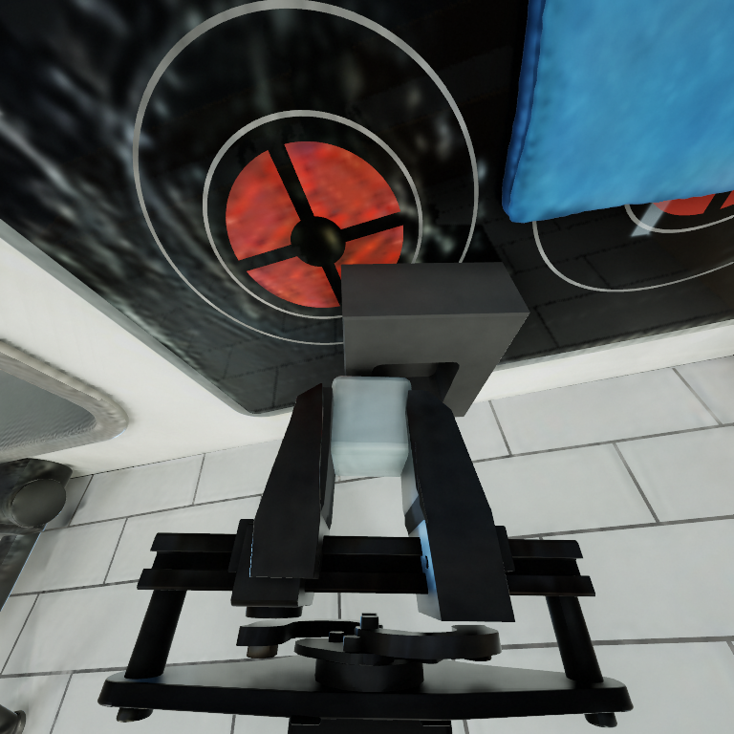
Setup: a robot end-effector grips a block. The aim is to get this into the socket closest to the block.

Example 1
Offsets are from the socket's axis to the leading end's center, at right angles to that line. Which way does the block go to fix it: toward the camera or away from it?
Away from the camera, 7.9 mm.
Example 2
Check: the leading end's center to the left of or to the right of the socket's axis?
Left
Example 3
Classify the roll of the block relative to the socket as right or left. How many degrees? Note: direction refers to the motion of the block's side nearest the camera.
0 degrees
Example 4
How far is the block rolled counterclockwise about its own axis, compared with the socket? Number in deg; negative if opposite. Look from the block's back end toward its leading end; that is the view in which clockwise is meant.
0
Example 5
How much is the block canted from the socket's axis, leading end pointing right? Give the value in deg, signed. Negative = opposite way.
+5
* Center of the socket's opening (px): [410, 387]
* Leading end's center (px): [370, 394]
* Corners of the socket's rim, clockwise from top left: [372, 364], [461, 361], [441, 405], [368, 409]
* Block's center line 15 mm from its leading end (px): [370, 435]
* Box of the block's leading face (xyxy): [333, 373, 411, 411]
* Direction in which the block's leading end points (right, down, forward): [0.01, -0.81, 0.58]
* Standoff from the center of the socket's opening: 5.2 mm
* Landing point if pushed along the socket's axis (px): [369, 381]
